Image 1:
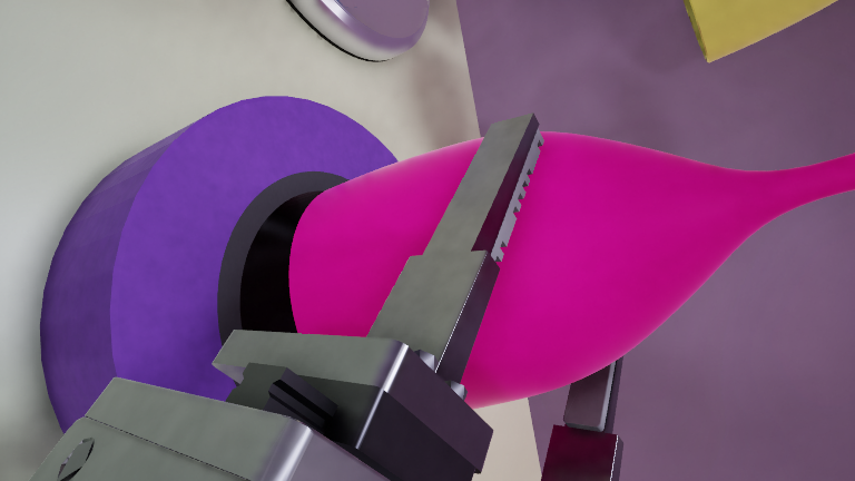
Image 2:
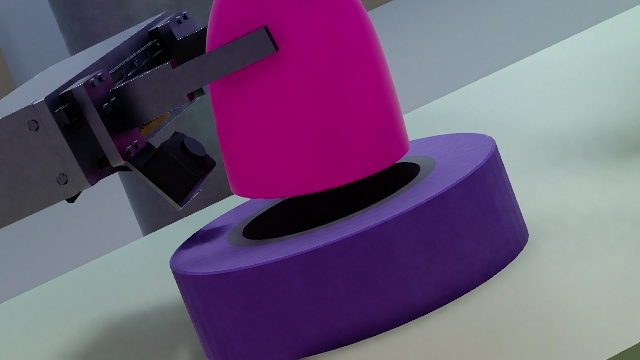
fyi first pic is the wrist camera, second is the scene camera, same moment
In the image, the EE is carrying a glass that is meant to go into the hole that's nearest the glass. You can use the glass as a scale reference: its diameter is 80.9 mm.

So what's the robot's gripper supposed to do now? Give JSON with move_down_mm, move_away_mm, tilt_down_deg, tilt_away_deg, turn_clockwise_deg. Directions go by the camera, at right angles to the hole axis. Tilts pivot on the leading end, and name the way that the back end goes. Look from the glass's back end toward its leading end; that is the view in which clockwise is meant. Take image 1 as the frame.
{"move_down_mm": 0.5, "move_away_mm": -1.1, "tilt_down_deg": 5, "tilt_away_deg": -5, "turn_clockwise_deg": 0}
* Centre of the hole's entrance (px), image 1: (341, 304)
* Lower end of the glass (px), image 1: (376, 298)
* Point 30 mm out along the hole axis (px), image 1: (407, 295)
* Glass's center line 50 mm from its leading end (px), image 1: (509, 262)
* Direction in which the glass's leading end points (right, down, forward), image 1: [-0.84, 0.27, 0.47]
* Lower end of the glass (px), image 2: (320, 167)
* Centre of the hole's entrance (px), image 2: (331, 200)
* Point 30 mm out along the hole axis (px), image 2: (307, 137)
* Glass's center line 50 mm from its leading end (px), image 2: (293, 58)
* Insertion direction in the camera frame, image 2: [0.35, 0.91, 0.20]
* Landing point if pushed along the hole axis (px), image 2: (332, 199)
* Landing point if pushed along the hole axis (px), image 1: (343, 302)

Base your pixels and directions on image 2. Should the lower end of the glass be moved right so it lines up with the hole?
No

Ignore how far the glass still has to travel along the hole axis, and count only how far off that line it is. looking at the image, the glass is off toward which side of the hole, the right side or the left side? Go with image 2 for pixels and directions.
the right side
